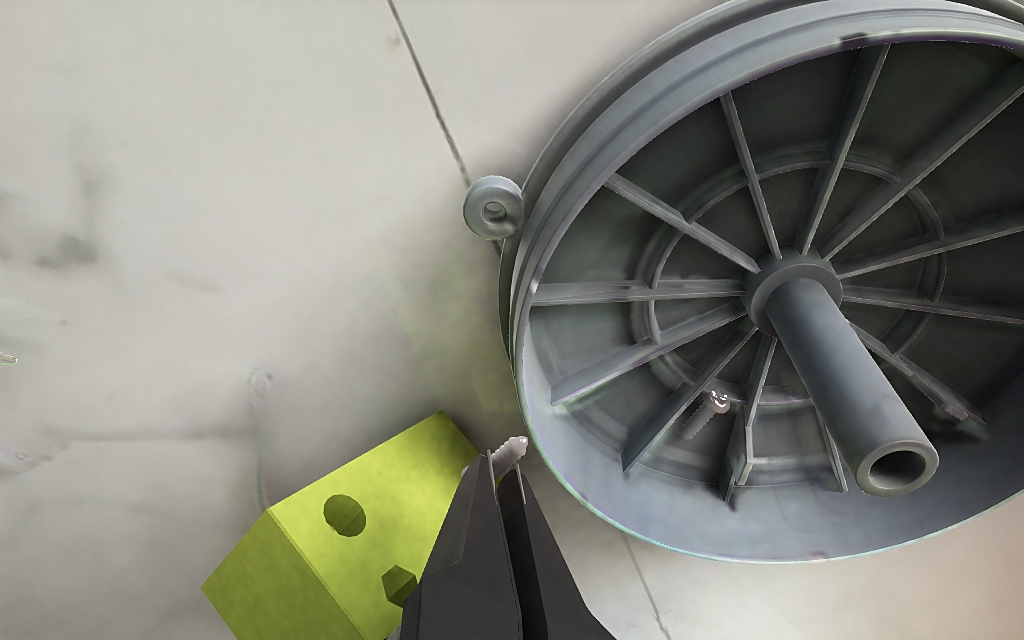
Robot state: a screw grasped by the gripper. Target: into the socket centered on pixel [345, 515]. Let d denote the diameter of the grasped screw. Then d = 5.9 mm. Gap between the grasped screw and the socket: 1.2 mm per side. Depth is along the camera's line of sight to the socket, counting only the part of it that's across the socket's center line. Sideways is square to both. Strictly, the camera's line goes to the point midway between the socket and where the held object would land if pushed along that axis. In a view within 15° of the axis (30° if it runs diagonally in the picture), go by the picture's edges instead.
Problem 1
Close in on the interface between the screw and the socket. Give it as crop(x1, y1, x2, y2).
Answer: crop(250, 320, 570, 640)
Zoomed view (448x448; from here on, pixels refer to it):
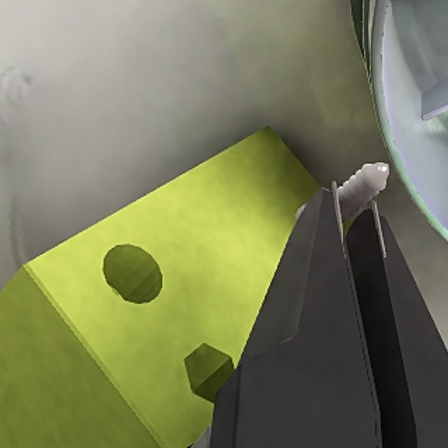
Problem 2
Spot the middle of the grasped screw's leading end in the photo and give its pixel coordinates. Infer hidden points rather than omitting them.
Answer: (311, 231)
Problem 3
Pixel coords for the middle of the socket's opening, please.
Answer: (133, 273)
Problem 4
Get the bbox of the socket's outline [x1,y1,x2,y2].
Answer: [102, 243, 162, 304]
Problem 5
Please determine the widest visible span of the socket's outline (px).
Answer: 67
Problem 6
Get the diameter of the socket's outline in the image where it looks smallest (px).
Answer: 52
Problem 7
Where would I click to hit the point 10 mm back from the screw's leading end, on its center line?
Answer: (360, 188)
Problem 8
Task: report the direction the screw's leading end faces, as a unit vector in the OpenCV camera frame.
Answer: [-0.59, 0.61, 0.53]
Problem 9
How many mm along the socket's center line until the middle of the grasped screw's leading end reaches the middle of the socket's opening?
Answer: 22.4 mm
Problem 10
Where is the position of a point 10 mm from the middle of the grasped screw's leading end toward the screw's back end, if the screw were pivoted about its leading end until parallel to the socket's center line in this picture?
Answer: (362, 184)
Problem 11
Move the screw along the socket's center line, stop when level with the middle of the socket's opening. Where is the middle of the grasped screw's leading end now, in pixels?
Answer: (211, 325)
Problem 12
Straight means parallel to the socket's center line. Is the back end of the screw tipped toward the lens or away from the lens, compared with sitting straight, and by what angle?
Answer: Toward the lens, 4°
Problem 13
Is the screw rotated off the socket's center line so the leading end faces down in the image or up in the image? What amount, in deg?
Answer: 1° up
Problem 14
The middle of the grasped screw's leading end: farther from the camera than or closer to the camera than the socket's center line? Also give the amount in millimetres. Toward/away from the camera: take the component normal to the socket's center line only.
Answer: 3.6 mm farther
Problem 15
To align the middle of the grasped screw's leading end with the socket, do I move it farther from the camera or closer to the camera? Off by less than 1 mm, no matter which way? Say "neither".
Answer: Closer
